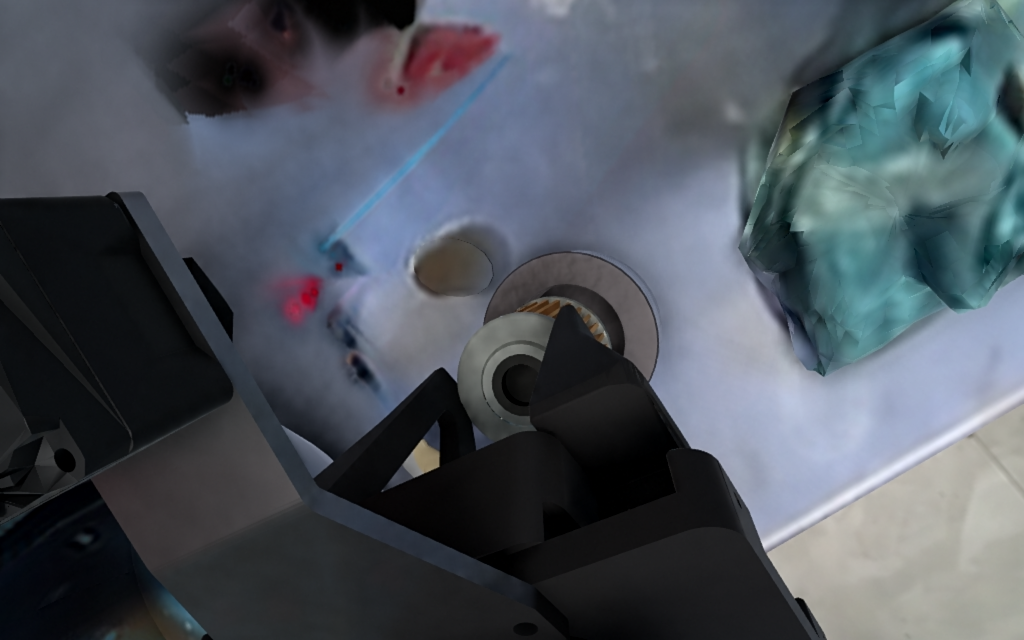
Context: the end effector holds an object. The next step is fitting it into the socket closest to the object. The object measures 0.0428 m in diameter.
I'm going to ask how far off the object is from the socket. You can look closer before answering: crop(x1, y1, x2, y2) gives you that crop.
crop(470, 240, 680, 450)
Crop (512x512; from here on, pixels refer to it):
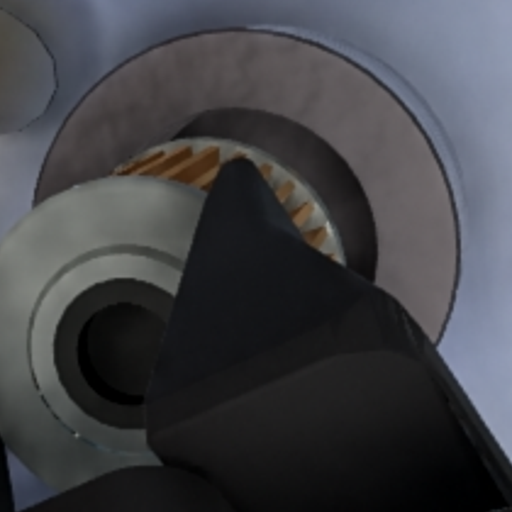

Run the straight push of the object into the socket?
Not yet. Shift the object 3 mm to the right and 4 mm toward the top of the picture. Then push it straight in.
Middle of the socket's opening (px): (235, 247)
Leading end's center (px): (206, 275)
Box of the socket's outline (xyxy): [101, 108, 377, 384]
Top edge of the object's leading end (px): (206, 137)
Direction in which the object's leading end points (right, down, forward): [0.26, -0.14, 0.95]
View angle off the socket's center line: 14°
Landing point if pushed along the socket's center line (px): (214, 268)
